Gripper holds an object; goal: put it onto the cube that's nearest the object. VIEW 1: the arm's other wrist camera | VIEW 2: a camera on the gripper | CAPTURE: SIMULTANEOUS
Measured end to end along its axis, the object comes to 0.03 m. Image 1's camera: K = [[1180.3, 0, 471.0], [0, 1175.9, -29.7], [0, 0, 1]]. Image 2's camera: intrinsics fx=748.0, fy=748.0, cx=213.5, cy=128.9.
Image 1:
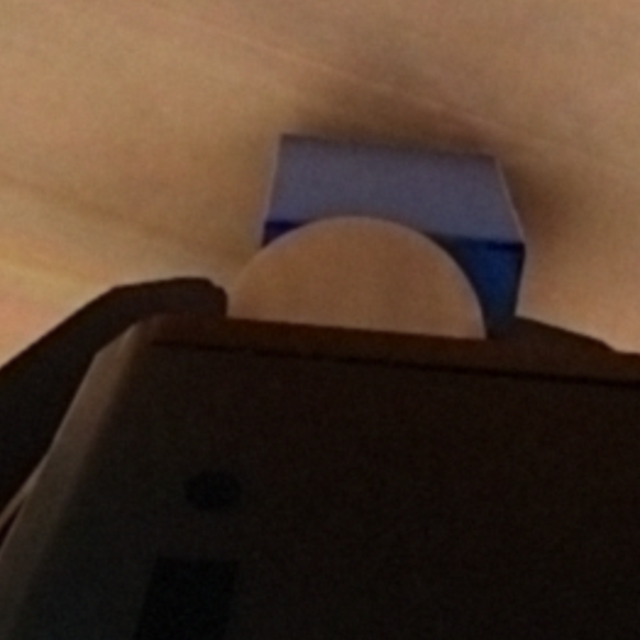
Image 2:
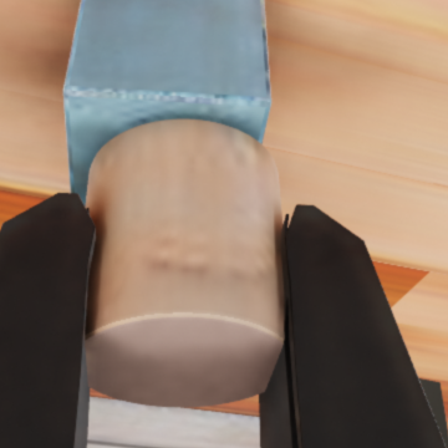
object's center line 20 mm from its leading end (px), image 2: (183, 294)
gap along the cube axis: 0.5 mm
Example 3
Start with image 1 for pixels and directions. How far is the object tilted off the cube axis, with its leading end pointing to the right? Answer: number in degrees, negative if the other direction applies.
1
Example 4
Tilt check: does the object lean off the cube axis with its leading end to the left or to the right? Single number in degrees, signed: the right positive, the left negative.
1
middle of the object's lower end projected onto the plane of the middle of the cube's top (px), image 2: (184, 175)
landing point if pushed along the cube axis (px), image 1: (351, 336)
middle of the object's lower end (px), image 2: (184, 178)
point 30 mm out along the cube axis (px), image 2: (153, 350)
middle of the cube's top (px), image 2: (163, 165)
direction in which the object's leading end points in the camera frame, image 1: [-0.08, -0.18, 0.98]
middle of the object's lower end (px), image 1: (351, 338)
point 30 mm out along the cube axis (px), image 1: (385, 539)
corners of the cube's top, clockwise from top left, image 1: (261, 218), (529, 243), (489, 489), (231, 471)
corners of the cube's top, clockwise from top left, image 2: (60, 89), (273, 102), (245, 226), (70, 217)
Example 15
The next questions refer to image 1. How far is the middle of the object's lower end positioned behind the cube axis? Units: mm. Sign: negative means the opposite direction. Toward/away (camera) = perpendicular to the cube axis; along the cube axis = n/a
-2.8
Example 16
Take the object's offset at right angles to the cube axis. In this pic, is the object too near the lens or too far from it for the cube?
Too near
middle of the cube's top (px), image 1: (379, 358)
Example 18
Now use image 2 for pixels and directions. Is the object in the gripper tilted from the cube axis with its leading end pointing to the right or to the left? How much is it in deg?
1° left
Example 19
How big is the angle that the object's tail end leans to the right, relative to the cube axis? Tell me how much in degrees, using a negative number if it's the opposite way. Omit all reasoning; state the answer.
1
